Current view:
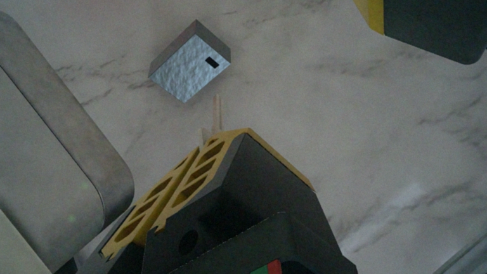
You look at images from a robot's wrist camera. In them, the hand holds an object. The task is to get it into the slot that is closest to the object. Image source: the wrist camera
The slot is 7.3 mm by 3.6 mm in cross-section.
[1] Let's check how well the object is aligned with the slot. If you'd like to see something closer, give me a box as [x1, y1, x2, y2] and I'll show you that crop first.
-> [170, 20, 290, 140]
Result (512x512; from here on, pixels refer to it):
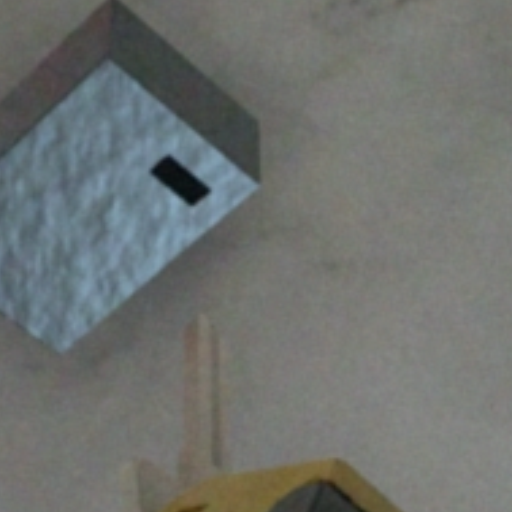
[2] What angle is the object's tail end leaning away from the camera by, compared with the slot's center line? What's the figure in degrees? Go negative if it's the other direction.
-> -1
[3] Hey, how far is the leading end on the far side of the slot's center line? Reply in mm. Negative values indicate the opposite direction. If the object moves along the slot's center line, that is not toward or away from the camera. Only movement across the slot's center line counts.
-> -2.6
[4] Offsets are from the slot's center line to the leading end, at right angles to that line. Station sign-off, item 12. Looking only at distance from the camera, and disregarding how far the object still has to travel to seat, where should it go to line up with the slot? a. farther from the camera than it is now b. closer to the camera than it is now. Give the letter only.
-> a
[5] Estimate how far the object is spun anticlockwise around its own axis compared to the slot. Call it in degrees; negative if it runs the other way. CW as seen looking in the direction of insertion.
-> -9
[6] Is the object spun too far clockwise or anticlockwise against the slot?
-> clockwise
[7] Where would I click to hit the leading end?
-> (204, 322)
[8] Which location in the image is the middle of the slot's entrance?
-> (180, 181)
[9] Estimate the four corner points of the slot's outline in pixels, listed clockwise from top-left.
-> (147, 171), (168, 153), (213, 190), (192, 208)
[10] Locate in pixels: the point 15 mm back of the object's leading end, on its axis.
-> (206, 414)
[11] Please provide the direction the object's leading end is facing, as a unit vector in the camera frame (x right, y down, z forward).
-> [-0.06, -0.68, 0.74]
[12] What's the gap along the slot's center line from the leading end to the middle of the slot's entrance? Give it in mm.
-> 30.5 mm
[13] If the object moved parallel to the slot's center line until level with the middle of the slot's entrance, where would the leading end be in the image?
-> (205, 163)
